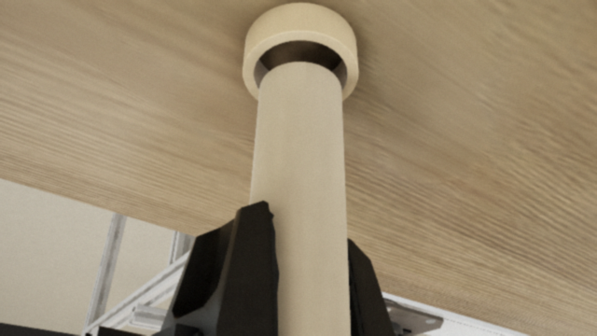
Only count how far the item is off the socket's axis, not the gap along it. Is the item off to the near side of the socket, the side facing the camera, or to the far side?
far
